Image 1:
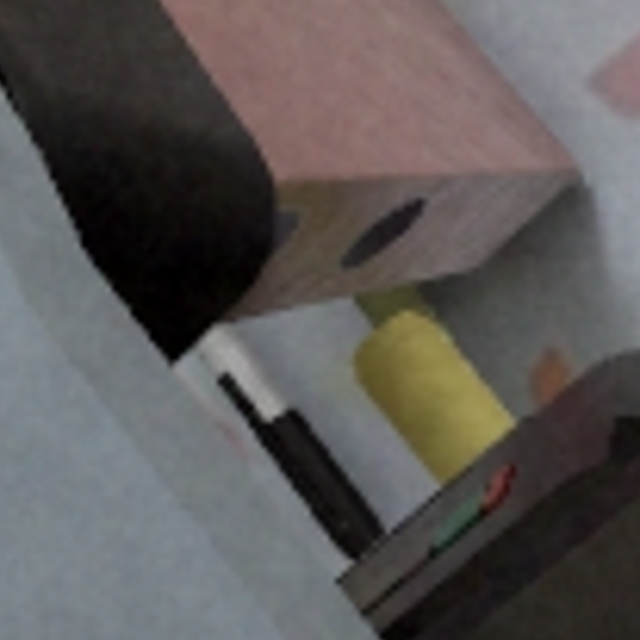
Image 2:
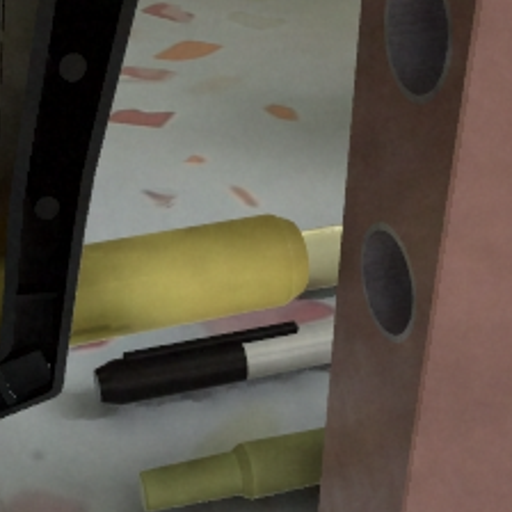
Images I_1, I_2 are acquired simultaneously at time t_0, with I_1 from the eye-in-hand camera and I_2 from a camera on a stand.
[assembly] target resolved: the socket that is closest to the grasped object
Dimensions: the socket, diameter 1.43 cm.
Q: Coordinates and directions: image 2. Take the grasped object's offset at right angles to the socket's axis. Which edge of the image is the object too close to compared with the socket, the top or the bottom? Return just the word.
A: top
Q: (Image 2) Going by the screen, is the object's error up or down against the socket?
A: The error is up on the screen.
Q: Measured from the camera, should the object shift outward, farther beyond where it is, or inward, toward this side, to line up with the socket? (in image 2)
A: Inward
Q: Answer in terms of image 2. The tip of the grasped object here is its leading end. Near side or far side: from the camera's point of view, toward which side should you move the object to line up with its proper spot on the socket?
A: Near side
